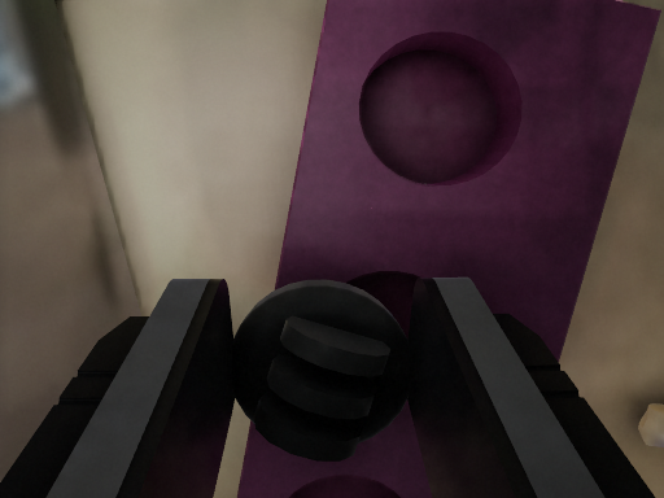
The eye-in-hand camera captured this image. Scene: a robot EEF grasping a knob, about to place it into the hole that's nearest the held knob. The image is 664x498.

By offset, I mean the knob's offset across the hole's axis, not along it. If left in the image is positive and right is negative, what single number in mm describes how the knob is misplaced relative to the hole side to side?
+12.8 mm
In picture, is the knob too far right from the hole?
No
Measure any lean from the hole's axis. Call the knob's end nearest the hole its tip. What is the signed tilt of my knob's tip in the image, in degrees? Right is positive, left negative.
-2°
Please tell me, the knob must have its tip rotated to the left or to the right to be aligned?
To the right.
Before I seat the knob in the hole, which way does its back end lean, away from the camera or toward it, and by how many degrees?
Toward the camera, by 5 degrees.
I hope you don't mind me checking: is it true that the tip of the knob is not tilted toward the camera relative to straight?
Yes
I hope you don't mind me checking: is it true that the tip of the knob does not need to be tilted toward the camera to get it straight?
No
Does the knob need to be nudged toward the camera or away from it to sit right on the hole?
Away from it
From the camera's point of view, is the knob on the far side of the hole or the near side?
The near side
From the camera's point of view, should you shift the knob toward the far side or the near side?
The far side
